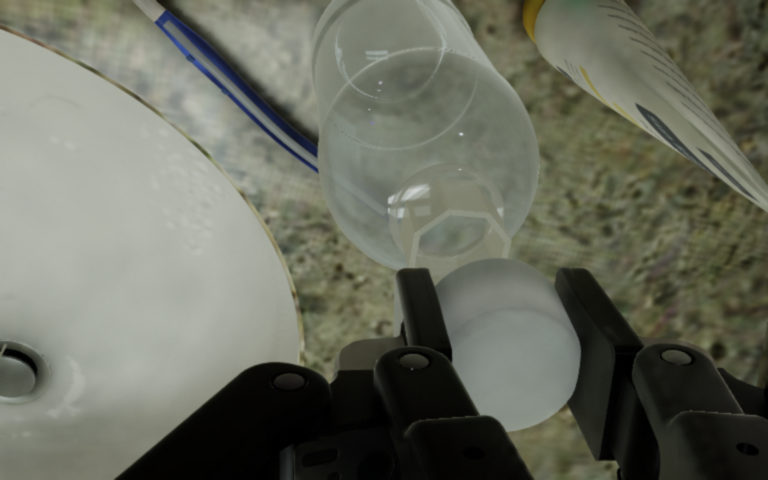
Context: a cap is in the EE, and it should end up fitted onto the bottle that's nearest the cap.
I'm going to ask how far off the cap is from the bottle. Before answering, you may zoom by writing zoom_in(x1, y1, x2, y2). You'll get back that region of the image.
zoom_in(340, 110, 650, 420)
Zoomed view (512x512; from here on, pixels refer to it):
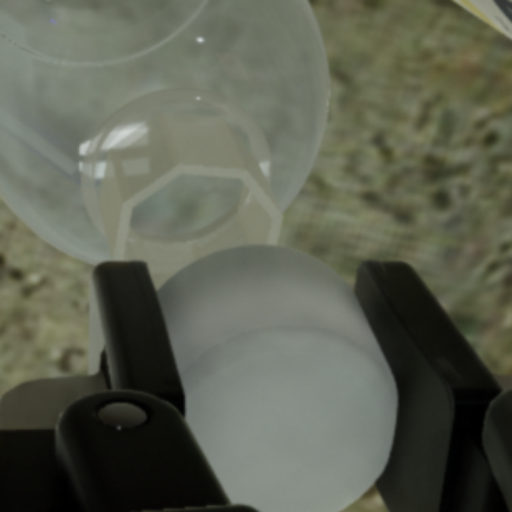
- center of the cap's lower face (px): (248, 348)
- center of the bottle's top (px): (197, 239)
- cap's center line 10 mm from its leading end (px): (264, 393)
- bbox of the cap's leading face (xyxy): [131, 244, 365, 445]
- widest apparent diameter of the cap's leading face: 237 px
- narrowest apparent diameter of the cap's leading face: 198 px
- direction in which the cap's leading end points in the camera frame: [-0.06, -0.43, 0.90]
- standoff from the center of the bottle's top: 20.6 mm
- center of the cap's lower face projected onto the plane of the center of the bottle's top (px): (218, 261)
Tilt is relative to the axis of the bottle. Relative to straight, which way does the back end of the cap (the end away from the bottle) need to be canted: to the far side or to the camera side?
Far side
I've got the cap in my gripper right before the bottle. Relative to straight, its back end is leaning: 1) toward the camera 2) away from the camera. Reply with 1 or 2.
1
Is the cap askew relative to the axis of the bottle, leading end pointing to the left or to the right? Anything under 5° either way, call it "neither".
neither
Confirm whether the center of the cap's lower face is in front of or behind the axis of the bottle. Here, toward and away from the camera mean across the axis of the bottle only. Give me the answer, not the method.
behind
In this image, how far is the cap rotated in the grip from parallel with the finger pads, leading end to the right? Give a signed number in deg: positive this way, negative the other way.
-1
